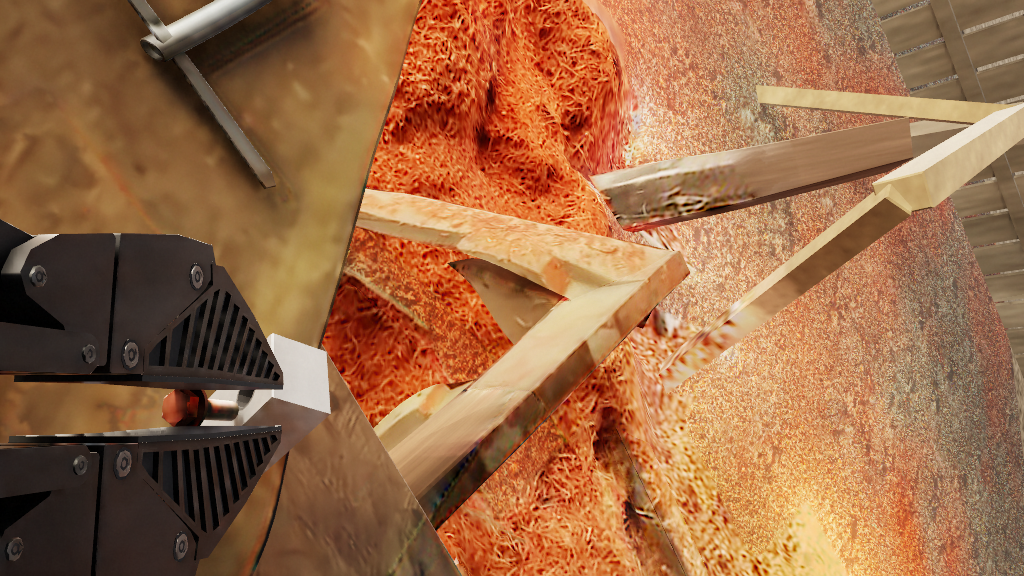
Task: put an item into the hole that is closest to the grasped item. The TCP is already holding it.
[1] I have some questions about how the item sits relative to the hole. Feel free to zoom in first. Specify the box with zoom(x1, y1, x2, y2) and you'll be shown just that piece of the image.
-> zoom(130, 360, 290, 520)
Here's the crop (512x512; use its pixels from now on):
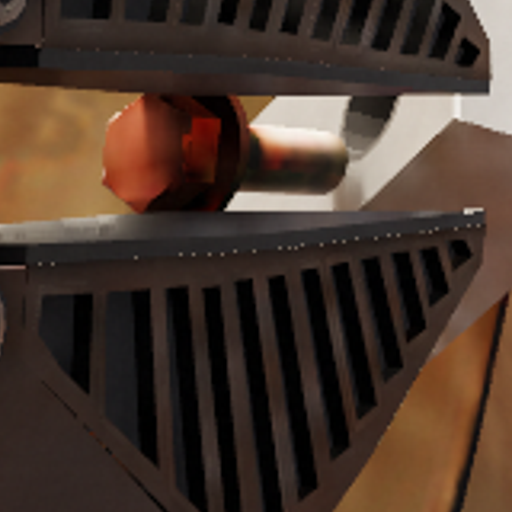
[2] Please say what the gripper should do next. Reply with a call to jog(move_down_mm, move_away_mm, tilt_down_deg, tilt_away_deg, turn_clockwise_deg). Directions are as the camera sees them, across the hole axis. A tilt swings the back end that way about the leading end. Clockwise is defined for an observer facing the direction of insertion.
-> jog(-6.2, 1.2, -8, 28, 0)
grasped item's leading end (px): (326, 164)
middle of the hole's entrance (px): (372, 102)
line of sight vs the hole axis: 66°
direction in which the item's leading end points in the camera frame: [0.35, 0.17, 0.92]
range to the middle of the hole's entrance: 23.8 cm
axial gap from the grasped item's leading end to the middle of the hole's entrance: 3 mm
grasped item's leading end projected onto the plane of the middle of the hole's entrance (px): (353, 171)
